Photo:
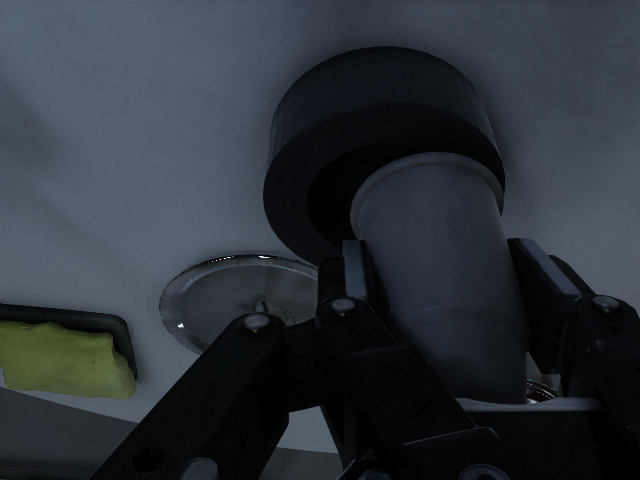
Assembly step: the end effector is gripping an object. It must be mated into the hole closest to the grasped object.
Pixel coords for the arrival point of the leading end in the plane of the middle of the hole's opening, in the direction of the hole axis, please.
x=422, y=192
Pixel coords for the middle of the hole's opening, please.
x=382, y=204
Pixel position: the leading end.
x=424, y=208
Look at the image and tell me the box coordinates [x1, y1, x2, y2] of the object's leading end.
[350, 148, 501, 257]
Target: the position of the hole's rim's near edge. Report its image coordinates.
x=372, y=144
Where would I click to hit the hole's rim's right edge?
x=460, y=193
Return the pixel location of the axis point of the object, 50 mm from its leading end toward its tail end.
x=450, y=346
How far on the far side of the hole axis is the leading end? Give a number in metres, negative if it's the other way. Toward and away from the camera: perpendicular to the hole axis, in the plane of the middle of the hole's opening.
-0.003
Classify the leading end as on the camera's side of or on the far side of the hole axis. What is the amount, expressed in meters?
Camera's side, 0.003 m
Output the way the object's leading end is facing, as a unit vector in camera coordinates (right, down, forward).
[0.00, -0.73, 0.68]
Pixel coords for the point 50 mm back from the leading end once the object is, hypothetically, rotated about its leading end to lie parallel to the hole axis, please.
x=447, y=347
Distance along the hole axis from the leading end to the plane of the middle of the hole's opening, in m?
0.007 m
